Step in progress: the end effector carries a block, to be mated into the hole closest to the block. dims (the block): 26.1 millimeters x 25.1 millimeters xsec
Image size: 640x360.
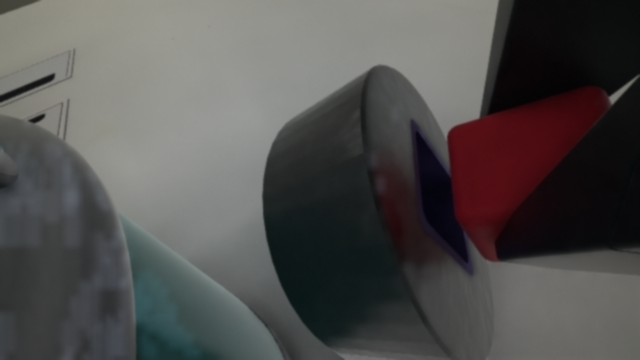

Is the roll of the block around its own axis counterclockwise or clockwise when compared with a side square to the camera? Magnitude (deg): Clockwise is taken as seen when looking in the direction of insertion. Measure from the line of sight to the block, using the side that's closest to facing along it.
Clockwise, 29°
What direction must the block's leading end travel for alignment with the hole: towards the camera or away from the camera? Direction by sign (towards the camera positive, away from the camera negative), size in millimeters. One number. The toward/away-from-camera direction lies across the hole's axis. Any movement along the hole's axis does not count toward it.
-1.4
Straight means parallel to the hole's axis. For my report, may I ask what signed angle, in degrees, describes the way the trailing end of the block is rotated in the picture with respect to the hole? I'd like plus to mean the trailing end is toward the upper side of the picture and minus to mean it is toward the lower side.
-5°
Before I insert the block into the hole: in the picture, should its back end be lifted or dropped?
Lifted
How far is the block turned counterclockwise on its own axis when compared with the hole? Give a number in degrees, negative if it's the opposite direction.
3
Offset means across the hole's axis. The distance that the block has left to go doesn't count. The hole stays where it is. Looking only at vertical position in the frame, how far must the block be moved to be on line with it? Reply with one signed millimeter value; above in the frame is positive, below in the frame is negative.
+1.3 mm
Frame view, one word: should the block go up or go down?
up
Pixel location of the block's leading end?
[463, 196]
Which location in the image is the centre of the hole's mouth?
[442, 196]
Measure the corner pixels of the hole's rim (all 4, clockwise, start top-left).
[414, 126], [454, 182], [470, 266], [423, 218]
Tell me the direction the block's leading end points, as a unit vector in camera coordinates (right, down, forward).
[-0.78, 0.21, 0.59]
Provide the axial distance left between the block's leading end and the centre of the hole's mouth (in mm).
5.0 mm
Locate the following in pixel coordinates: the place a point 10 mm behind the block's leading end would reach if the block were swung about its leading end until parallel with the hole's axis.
[512, 184]
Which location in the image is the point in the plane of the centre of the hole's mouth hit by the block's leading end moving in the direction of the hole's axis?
[442, 201]
